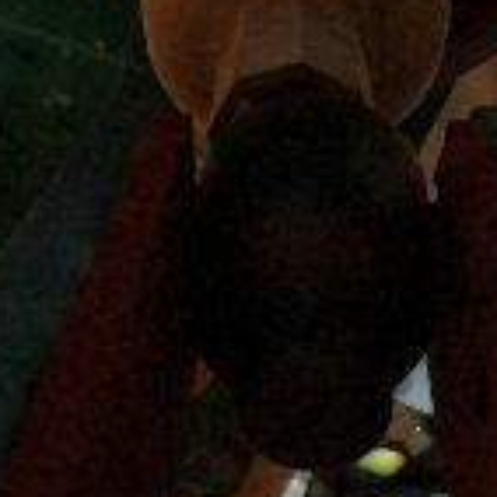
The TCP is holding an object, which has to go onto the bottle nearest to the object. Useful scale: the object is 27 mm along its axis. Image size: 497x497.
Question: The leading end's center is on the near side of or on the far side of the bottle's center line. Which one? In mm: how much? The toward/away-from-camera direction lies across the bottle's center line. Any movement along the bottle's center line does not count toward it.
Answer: 3 mm to the far side
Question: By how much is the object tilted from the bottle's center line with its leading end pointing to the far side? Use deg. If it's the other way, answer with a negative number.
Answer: +3
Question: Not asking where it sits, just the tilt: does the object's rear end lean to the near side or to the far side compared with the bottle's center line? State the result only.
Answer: Near side
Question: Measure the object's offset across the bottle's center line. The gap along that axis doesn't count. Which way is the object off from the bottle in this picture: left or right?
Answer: right
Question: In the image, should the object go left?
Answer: Yes
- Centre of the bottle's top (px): (293, 140)
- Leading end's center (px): (311, 197)
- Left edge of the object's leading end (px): (197, 194)
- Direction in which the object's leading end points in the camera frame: [0.00, -0.56, 0.83]
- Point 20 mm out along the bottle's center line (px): (288, 282)
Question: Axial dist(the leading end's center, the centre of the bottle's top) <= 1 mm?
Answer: No
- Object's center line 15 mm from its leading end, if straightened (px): (311, 310)
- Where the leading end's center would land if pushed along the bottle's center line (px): (311, 167)
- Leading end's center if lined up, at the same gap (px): (292, 170)
